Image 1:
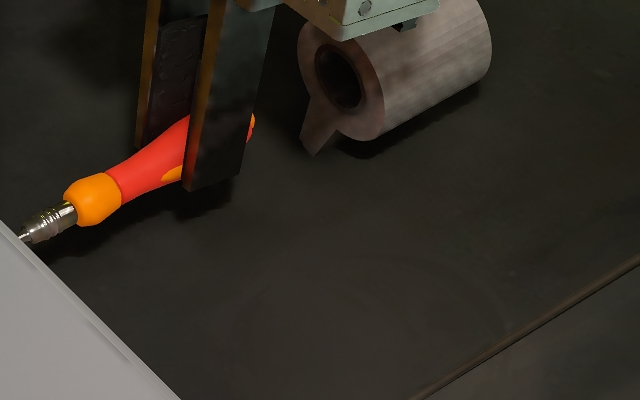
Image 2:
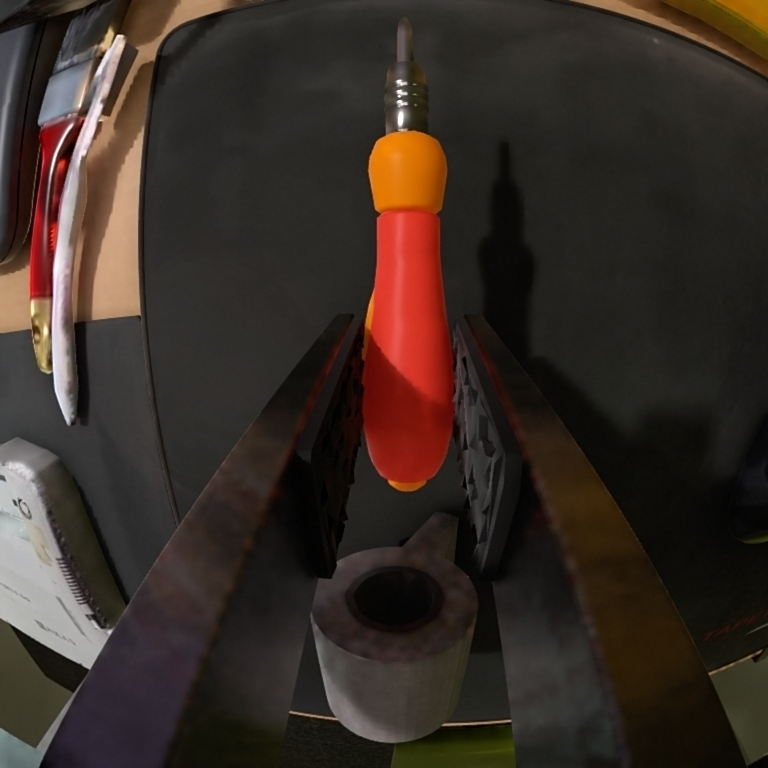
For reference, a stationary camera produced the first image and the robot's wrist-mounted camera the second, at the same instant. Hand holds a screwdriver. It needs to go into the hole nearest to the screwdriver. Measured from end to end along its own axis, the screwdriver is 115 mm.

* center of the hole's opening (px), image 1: [340, 80]
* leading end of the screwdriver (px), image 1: [250, 114]
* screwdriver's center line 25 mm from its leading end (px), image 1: [196, 143]
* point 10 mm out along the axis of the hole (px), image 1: [319, 91]
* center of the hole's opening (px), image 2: [393, 596]
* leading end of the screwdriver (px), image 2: [407, 487]
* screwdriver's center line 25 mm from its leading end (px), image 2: [408, 387]
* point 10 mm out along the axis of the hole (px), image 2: [393, 572]
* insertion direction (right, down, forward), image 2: [0.01, 0.97, 0.26]
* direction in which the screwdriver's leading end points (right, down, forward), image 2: [0.01, 0.97, 0.25]
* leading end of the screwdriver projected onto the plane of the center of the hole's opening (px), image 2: [404, 603]
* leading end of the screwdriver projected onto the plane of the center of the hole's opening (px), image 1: [334, 70]
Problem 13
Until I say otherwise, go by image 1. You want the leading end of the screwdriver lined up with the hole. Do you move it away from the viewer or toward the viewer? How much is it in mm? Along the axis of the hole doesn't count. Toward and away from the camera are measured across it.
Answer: toward, 0.1 mm
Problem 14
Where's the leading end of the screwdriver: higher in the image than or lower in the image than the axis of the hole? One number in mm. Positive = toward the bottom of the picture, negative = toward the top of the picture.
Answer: -4.4
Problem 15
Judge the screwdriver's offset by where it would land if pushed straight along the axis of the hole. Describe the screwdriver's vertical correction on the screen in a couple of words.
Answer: Move it down
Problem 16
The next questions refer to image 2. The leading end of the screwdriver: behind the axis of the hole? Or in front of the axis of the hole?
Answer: in front
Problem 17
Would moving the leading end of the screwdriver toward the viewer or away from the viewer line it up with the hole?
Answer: away
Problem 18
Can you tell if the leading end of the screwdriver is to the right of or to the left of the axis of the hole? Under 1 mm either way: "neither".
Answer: right
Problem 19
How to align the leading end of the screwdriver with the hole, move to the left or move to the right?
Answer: left
